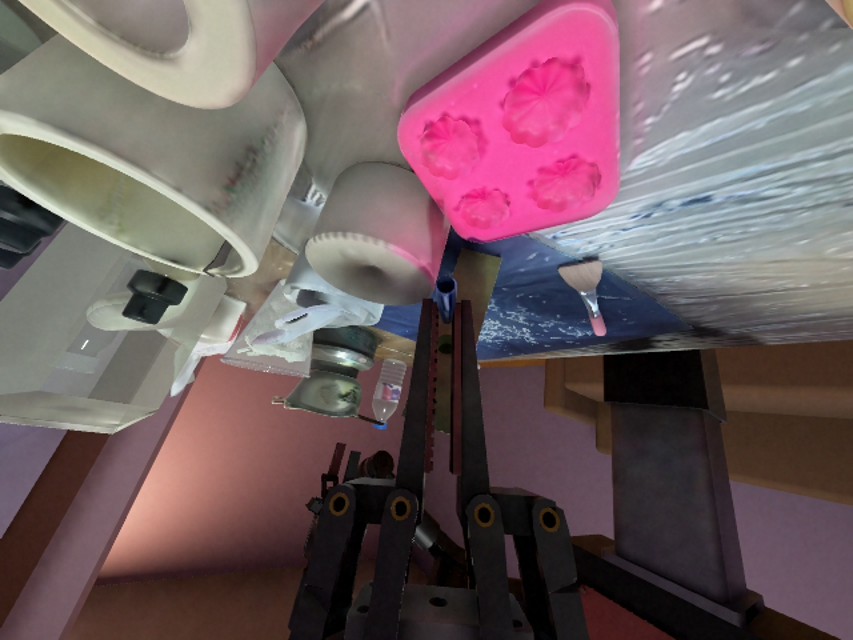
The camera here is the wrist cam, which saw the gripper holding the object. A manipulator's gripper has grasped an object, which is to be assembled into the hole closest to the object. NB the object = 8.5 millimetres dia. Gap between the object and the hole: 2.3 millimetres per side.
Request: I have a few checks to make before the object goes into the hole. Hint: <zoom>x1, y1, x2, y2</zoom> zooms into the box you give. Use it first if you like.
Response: <zoom>380, 250, 520, 390</zoom>
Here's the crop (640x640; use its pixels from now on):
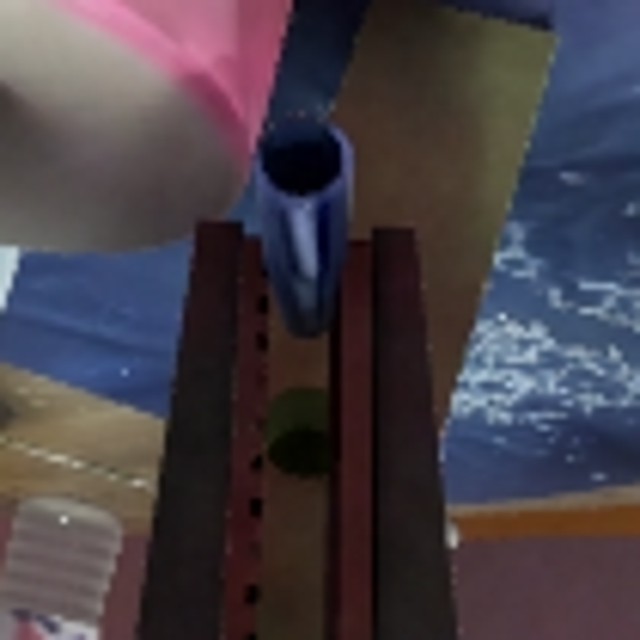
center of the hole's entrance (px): [306, 431]
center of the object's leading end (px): [307, 316]
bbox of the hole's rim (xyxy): [259, 385, 354, 478]
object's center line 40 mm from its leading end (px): [302, 158]
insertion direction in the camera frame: [0.06, 0.36, 0.93]
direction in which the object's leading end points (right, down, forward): [0.09, 0.33, 0.94]
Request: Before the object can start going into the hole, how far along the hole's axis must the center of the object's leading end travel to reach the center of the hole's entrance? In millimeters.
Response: Unclear at this size: roughly 26 to 44 mm. A closer look would help.
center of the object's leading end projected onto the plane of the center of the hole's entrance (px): [304, 400]
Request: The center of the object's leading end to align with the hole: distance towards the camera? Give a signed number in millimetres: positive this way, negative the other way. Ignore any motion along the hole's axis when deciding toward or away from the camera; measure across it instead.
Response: 4.4
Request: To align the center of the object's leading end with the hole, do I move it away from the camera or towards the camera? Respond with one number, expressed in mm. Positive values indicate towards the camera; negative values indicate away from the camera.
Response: 4.4
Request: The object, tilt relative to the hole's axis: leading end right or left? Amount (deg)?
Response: right, 1 deg
